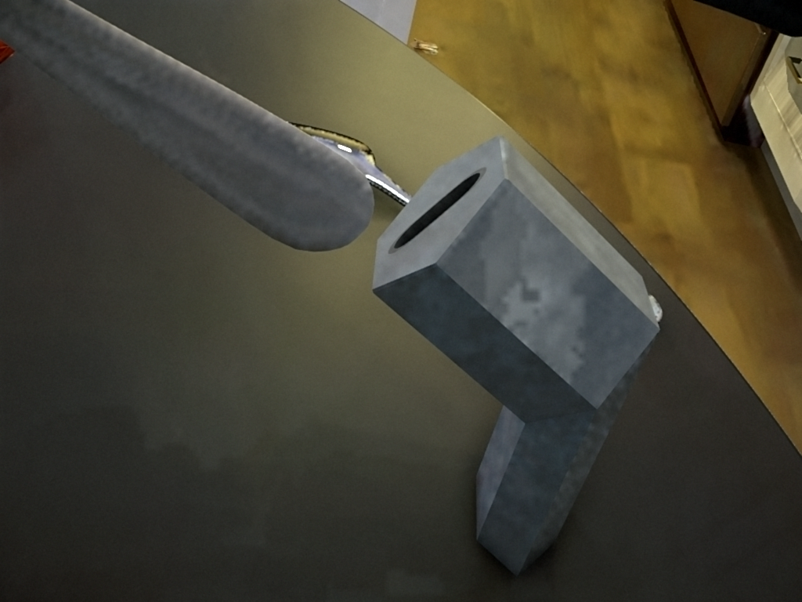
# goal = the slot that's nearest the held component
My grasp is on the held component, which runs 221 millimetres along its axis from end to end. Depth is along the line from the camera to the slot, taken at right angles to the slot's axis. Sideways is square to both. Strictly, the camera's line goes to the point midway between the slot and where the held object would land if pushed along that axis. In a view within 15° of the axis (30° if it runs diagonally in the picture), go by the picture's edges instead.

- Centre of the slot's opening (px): [436, 211]
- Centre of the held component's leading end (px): [360, 232]
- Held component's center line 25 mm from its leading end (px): [250, 162]
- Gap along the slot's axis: 7.5 mm
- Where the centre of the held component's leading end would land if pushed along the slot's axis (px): [389, 258]
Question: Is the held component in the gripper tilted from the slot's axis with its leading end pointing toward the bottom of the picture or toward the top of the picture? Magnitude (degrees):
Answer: Up, 8°
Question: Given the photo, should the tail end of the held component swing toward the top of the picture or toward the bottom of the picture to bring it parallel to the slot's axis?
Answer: Up
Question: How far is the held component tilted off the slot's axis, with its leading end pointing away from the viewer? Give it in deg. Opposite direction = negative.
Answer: 11
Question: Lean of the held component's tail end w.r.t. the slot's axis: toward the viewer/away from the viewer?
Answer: Toward
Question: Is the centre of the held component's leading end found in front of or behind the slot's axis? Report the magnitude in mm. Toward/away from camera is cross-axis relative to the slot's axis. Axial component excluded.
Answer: Behind, 1.9 mm
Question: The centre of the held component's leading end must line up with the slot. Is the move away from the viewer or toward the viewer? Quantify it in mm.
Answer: Toward, 1.9 mm
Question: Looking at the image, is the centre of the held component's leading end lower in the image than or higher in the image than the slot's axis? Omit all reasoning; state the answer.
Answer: Lower
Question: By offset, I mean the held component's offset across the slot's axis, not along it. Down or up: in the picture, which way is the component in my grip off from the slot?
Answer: down
